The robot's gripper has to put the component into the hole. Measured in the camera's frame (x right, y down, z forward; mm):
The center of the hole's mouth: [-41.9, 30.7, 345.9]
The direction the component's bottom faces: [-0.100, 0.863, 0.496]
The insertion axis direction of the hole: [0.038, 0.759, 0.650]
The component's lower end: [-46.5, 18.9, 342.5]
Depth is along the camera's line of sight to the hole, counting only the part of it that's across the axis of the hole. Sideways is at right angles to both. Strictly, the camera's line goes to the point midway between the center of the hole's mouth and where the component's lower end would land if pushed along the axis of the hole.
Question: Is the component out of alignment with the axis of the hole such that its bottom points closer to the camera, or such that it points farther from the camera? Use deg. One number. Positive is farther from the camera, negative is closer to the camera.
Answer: -9

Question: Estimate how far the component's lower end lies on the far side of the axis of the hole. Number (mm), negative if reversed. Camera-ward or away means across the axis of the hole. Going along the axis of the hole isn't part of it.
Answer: 6

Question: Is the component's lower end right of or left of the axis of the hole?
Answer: Left

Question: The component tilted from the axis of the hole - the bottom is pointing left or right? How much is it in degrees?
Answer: 10 deg left
